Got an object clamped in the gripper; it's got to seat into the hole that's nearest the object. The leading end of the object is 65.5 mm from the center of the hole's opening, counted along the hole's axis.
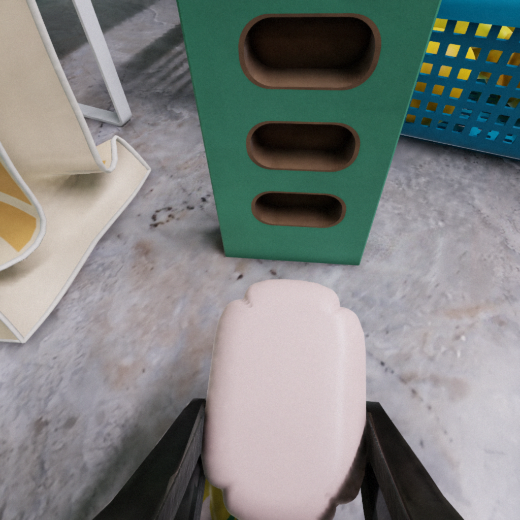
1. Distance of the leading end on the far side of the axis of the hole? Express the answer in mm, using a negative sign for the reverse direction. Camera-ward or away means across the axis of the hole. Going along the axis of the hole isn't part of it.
0.3

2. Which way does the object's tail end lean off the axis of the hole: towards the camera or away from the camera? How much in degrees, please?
17° away

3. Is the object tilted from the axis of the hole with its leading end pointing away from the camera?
No
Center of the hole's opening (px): (301, 147)
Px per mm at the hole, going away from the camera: 2.1
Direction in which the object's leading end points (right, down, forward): [0.09, -0.94, 0.33]
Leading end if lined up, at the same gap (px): (293, 281)
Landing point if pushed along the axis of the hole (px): (300, 148)
